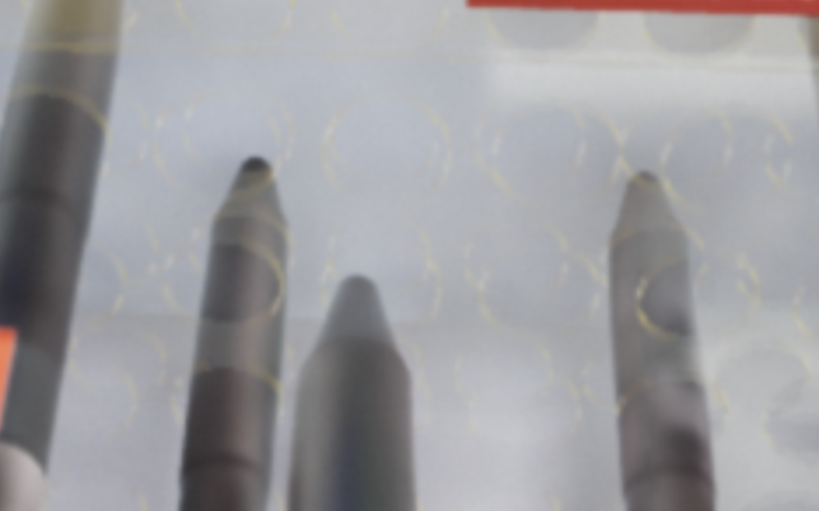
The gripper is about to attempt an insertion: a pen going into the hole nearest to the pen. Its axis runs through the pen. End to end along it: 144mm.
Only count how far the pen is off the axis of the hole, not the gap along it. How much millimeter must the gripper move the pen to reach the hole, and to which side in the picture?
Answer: 2.6 mm to the right
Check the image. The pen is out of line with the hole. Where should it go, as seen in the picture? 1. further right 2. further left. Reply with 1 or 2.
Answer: 1
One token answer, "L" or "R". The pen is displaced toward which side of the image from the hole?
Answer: L
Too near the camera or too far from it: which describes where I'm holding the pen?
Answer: Too near the camera.
